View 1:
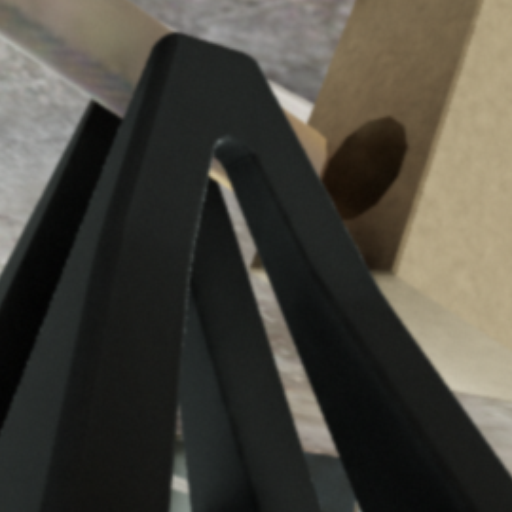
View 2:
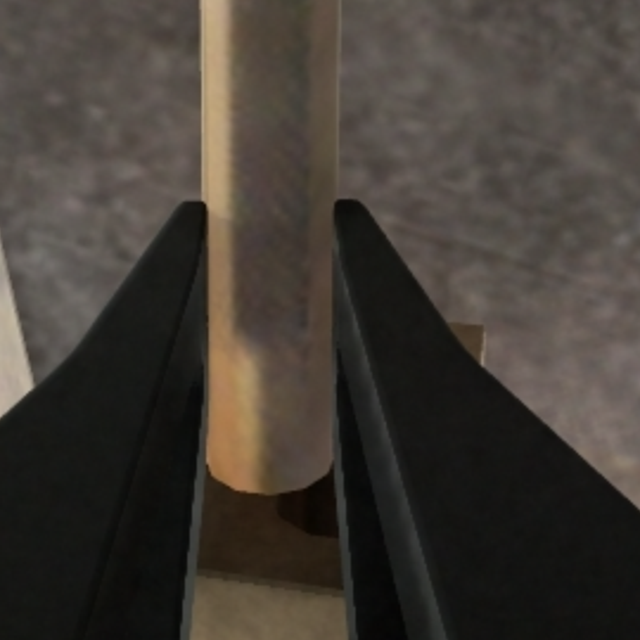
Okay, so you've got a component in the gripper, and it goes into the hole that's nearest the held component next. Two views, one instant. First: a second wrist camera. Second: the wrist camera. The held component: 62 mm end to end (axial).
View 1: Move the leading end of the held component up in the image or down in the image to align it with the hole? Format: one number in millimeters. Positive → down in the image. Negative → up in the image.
-5.8
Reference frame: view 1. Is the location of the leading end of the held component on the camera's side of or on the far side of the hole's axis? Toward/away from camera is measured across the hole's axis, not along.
far side
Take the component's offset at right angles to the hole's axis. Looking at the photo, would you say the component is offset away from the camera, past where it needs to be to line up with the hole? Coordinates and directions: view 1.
Yes
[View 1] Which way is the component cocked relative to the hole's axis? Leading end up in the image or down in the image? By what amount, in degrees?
0°
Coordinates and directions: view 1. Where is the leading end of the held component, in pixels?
(292, 173)
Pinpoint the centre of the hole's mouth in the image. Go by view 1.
(361, 168)
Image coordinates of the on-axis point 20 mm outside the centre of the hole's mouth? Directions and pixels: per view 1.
(247, 91)
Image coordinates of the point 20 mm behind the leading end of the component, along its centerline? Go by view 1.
(181, 98)
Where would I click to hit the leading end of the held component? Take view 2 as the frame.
(270, 455)
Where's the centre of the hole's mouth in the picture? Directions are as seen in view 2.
(345, 490)
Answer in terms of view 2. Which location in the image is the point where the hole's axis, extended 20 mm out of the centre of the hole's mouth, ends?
(345, 320)
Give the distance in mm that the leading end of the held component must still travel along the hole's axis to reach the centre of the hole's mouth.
5.0 mm
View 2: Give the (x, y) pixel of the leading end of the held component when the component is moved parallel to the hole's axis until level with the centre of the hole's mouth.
(270, 497)
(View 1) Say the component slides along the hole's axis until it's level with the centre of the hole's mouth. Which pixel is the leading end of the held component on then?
(319, 190)
